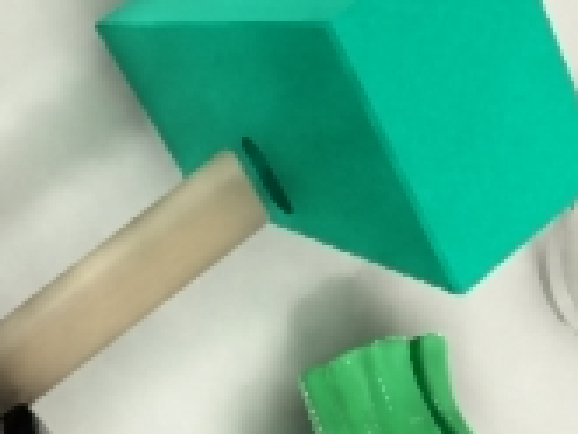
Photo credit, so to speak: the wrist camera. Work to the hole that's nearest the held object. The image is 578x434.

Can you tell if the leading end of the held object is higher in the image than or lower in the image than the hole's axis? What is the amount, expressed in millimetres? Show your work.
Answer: Leading end at [250, 183], hole at [266, 176]
Gap along the axis ≈ 2.7 mm
Pushed straight in, it lands at [263, 173]
Its miss has a component of 4.2 px toward the top of the picture
Scale that way ≈ 6.61 px/mm
Offset = 4.2 / 6.61 = 0.6 mm
So: 0.6 mm higher
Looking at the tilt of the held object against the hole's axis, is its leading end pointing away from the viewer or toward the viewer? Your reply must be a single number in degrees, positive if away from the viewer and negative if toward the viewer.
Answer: 0
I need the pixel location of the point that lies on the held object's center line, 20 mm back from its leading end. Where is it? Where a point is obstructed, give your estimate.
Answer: [148, 262]
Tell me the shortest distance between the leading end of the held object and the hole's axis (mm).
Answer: 0.7
